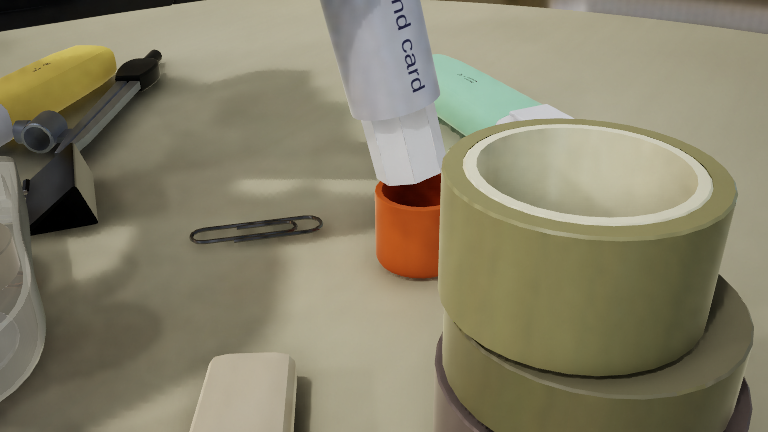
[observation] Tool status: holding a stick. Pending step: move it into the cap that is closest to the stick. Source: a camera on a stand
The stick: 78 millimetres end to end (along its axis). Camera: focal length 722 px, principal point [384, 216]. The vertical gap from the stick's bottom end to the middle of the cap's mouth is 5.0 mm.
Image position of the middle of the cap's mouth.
[420, 189]

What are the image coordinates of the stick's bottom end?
[412, 169]

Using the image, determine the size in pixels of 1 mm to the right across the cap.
4.2

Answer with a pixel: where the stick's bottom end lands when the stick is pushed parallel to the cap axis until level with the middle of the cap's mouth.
[411, 188]

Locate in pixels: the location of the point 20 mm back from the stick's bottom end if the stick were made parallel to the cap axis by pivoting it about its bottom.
[412, 87]

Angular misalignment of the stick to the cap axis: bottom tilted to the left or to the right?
right

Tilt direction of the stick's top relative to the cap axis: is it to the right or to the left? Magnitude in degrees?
13° left

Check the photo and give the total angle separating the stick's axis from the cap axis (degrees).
13
